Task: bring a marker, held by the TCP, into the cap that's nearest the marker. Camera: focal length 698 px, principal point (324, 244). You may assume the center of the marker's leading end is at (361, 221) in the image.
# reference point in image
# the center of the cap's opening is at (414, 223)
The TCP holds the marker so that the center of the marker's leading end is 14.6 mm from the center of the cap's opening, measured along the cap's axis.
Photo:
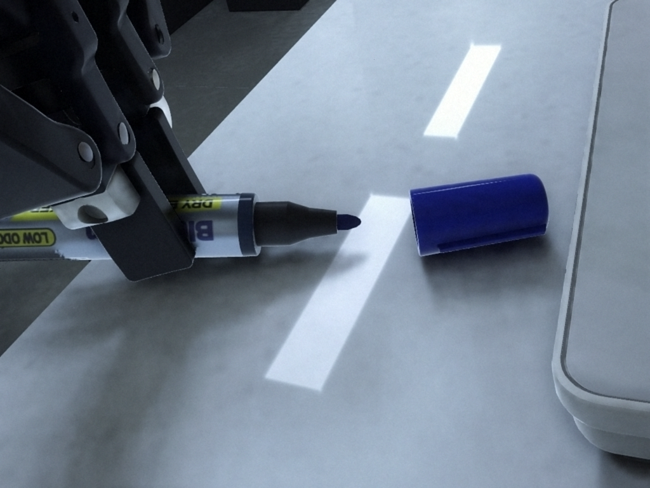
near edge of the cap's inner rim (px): (415, 223)
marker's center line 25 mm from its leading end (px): (275, 223)
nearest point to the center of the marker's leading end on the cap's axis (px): (361, 231)
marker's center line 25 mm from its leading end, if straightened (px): (276, 235)
